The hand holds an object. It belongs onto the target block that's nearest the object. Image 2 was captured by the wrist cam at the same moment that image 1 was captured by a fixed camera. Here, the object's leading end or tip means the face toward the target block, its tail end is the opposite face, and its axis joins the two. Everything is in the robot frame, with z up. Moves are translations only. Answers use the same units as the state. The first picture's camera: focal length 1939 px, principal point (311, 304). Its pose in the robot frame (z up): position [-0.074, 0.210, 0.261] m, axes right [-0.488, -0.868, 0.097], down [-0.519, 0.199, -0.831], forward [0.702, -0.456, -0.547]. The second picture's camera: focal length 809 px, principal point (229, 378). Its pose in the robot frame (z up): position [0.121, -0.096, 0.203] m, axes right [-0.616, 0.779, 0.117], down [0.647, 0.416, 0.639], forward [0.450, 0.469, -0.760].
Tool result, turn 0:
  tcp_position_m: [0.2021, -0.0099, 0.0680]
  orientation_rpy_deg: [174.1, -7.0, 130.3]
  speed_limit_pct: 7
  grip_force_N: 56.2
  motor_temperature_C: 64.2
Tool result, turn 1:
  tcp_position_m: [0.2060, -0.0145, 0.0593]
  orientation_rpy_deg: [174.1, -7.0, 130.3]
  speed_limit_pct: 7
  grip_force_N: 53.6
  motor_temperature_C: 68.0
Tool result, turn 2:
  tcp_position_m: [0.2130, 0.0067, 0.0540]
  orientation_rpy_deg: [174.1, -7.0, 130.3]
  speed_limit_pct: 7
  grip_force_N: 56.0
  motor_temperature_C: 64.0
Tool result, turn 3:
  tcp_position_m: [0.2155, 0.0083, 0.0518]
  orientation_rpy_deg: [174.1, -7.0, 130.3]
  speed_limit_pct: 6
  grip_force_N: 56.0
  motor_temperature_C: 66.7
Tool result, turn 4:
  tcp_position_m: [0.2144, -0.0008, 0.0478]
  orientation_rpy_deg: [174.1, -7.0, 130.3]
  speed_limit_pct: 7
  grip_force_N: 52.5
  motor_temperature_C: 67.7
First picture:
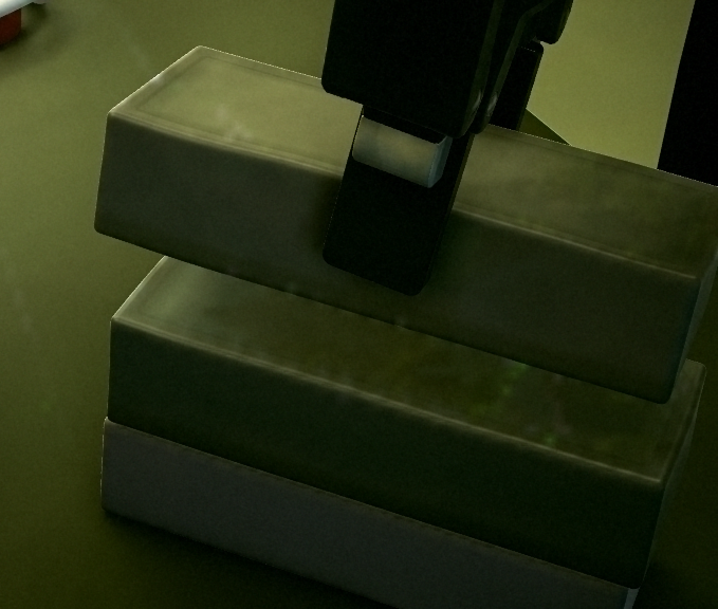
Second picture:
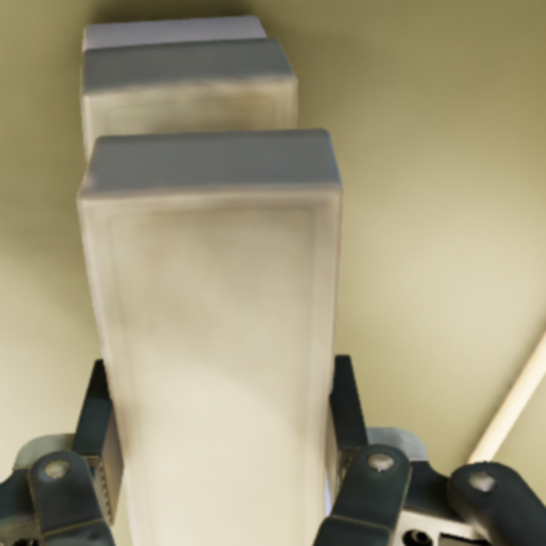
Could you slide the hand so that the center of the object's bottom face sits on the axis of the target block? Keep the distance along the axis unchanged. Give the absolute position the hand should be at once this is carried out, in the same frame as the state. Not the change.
[0.2141, -0.0059, 0.0478]
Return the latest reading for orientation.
[174.1, -7.0, 130.3]
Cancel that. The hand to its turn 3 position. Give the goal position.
[0.2155, 0.0083, 0.0518]
